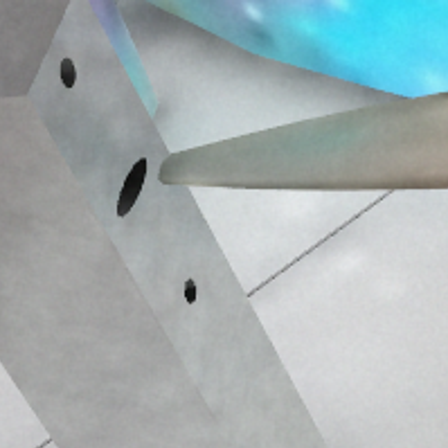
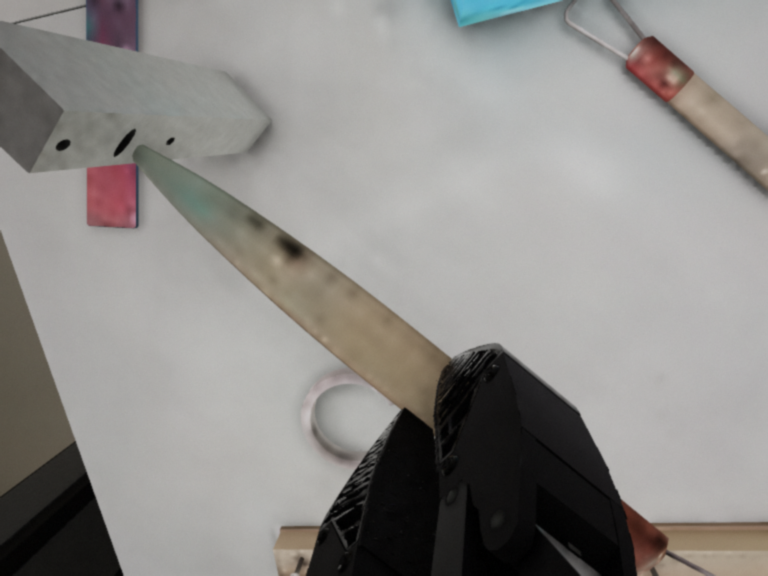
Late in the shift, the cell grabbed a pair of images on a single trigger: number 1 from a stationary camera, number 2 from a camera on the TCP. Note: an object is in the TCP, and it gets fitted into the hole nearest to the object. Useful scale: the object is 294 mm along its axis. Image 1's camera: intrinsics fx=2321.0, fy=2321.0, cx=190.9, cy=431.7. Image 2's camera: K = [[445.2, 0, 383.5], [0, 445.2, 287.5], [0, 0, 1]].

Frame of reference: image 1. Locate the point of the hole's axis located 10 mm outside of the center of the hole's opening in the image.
(189, 183)
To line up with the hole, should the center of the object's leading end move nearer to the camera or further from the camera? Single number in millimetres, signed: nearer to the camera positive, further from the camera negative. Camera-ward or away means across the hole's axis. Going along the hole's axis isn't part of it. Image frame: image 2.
-2.3
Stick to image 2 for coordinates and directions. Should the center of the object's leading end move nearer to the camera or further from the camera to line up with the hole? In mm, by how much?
2.3 mm further
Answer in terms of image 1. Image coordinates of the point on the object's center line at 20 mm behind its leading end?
(284, 156)
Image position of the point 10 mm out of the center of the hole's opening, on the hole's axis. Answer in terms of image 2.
(146, 164)
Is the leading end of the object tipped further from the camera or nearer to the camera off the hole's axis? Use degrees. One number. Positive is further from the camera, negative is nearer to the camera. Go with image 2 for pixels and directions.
0.8
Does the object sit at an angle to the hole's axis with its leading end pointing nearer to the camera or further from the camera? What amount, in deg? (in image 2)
0.8 degrees further
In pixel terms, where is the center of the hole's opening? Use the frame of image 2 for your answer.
(124, 142)
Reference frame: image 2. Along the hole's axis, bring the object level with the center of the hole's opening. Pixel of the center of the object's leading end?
(123, 139)
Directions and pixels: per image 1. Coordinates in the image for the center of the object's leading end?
(162, 169)
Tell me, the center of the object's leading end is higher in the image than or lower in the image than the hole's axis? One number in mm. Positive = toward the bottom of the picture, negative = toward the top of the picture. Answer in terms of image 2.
-0.7
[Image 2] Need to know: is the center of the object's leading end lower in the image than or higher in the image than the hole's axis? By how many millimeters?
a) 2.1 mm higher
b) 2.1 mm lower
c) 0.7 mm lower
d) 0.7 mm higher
d
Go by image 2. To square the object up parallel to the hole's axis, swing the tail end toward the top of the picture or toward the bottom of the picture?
down
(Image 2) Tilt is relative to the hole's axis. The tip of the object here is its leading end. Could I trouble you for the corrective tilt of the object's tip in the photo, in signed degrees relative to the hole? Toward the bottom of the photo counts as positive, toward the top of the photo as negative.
-6.1°
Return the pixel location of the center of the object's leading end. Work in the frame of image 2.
(135, 150)
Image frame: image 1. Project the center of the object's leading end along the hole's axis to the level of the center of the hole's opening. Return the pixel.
(131, 171)
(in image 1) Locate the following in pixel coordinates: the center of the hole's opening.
(132, 187)
